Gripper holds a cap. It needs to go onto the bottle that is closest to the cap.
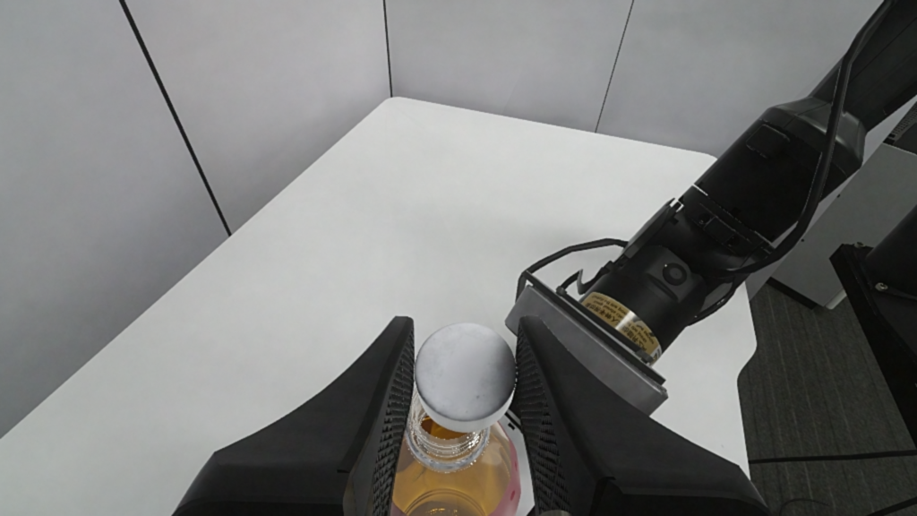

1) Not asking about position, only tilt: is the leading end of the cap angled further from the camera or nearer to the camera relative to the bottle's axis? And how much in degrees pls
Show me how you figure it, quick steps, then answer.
Leading end at [465, 382]
10 mm back along its center line: [465, 370]
If it were straight, that would be at [467, 365]
The difference has a component of 4.8 px nearer to the camera
At about 2.99 px/mm, that's 4.8 / 2.99 = 1.6 mm
Its back end leans asin(1.6 / 10) = 9° that way, so its leading end points further from the camera
Answer: 9° further
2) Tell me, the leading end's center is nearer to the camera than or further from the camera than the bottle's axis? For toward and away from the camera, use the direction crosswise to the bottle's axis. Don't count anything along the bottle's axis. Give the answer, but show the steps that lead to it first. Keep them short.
Leading end at [465, 382], bottle at [447, 406]
Gap along the axis ≈ 12.2 mm
Pushed straight on, it lands at [464, 400]
Its miss has a component of 6.8 px further from the camera
Scale that way ≈ 2.85 px/mm
Offset = 6.8 / 2.85 = 2.4 mm
Answer: further
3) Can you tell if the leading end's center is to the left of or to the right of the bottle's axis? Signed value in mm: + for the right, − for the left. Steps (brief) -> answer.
Leading end at [465, 382], bottle at [447, 406]
Gap along the axis ≈ 12.2 mm
Pushed straight on, it lands at [464, 400]
Its miss has a component of 16.4 px to the right
Scale that way ≈ 3.01 px/mm
Offset = 16.4 / 3.01 = 5.4 mm
Answer: 5.4
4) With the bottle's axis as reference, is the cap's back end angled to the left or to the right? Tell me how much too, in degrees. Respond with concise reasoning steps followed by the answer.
Leading end at [465, 382]
10 mm back along its center line: [465, 370]
If it were straight, that would be at [467, 365]
The difference has a component of 1.6 px to the left
At about 3.38 px/mm, that's 1.6 / 3.38 = 0.5 mm
Its back end leans asin(0.5 / 10) = 3° that way, so its leading end points to the right
Answer: 3° left
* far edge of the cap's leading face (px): [467, 338]
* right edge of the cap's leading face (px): [513, 384]
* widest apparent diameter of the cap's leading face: 96 px
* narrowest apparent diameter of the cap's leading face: 94 px
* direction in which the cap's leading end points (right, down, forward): [0.02, 0.60, 0.80]
